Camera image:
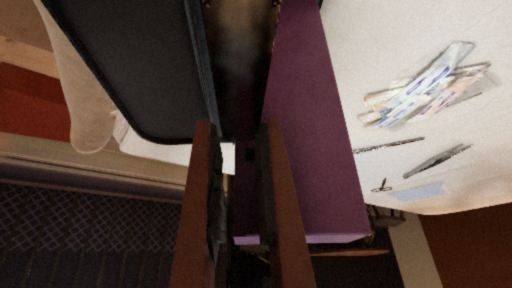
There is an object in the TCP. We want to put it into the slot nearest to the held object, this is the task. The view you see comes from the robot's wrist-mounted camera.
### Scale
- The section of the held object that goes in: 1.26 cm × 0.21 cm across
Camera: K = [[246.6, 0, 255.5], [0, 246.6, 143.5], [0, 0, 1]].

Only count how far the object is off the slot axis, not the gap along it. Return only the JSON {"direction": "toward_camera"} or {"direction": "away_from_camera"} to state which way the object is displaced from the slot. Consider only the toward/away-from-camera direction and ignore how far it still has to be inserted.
{"direction": "toward_camera"}
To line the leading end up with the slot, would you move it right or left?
Right
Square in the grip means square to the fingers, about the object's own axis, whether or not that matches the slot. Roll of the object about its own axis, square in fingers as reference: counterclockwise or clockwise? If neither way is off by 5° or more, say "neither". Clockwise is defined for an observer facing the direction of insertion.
neither
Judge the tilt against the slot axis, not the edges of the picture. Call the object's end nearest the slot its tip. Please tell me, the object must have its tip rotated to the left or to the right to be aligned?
To the right.
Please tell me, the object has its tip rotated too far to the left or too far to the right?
Too far to the left.
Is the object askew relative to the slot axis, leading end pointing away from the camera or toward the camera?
Away
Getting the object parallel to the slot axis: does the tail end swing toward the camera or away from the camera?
Away
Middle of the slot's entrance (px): (265, 154)
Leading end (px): (240, 139)
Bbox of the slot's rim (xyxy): [245, 148, 284, 161]
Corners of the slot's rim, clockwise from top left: (245, 148), (283, 148), (284, 161), (245, 161)
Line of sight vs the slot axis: 26°
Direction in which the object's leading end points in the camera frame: [-0.06, 0.28, 0.96]
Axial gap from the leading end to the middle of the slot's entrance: 14 mm
